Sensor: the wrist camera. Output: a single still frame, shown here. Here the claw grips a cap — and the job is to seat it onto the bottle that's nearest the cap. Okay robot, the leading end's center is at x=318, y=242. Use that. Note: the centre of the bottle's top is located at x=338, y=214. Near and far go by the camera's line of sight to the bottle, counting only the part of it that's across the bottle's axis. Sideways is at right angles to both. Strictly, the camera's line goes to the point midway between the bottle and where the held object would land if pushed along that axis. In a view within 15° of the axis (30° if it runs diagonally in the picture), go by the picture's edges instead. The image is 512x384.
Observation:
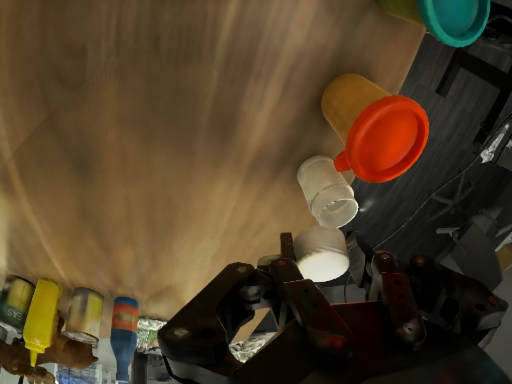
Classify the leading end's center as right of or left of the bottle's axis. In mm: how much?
left, 19 mm

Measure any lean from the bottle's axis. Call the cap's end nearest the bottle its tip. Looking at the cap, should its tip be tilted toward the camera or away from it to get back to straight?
toward

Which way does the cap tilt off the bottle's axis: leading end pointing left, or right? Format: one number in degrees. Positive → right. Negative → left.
9

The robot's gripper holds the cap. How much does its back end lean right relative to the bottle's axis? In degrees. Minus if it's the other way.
-9

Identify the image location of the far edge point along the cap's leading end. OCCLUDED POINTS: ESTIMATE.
x=325, y=256

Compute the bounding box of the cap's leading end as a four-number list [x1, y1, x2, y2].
[292, 224, 344, 257]

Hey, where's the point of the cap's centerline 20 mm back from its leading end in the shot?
x=323, y=269

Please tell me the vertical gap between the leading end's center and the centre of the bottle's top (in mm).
16 mm

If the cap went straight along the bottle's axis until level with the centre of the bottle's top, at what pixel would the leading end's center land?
x=311, y=224
